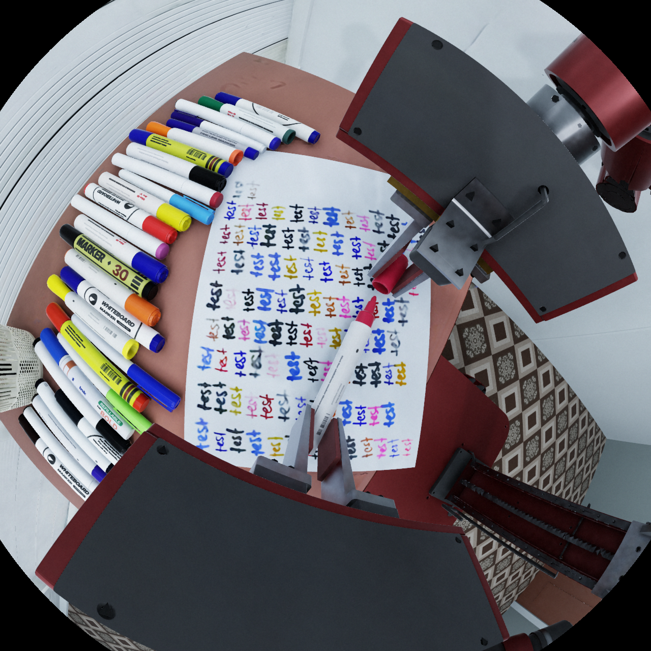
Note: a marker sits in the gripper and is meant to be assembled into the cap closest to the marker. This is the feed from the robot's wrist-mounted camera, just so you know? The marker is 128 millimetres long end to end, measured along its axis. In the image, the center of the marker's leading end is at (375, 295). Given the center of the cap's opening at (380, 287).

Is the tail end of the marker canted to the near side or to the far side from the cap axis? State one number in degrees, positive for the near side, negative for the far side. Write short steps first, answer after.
If it were straight, the marker would be seen about 67° from end-on
It's seen about 67° from end-on
Its tail end leans 67 - 67 = 0°
Final answer: 0

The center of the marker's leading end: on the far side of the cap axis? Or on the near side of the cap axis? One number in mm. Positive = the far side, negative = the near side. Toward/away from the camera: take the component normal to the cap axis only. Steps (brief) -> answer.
Leading end at (375, 295), cap at (380, 287)
Gap along the axis ≈ 5.7 mm
Pushed straight in, it lands at (379, 290)
Its miss has a component of 2.6 px to the far side
Scale that way ≈ 0.53 px/mm
Offset = 2.6 / 0.53 = 4.9 mm
Final answer: 4.9

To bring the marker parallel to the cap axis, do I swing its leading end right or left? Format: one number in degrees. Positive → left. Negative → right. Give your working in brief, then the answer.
Leading end at (375, 295)
50 mm back along its center line: (349, 353)
If it were straight, that would be at (338, 347)
The difference has a component of 12.5 px right
At about 1.37 px/mm, that's 12.5 / 1.37 = 9.1 mm
Its tail end leans asin(9.1 / 50) = 10° that way, so its leading end points left
Final answer: -10

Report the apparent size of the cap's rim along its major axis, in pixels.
18 px

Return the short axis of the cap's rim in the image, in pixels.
8 px

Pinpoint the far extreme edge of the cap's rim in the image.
(378, 290)

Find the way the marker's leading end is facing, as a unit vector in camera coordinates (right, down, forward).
[0.43, -0.88, 0.22]

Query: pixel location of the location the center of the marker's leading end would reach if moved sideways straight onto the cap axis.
(376, 293)
